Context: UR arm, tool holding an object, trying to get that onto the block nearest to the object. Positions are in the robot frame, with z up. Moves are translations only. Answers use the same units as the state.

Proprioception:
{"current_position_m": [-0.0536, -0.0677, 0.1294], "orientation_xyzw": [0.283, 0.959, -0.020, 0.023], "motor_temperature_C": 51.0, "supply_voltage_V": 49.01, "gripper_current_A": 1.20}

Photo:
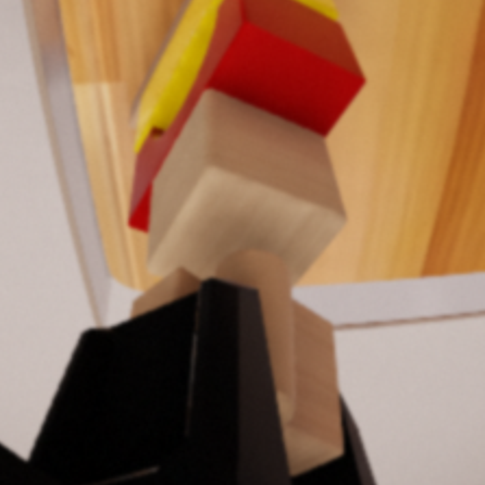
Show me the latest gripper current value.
1.20 A

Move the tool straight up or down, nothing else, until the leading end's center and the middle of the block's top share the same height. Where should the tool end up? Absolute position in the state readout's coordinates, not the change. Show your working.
Now at [-0.0536, -0.0677, 0.1294]
Move by [0.0000, 0.0000, -0.0147]
x: -0.0536 + 0.0000 = -0.0536
y: -0.0677 + 0.0000 = -0.0677
z: 0.1294 - 0.0147 = 0.1147
Final answer: [-0.0536, -0.0677, 0.1147]

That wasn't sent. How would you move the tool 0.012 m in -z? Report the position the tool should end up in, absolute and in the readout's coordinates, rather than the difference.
[-0.0536, -0.0677, 0.1174]
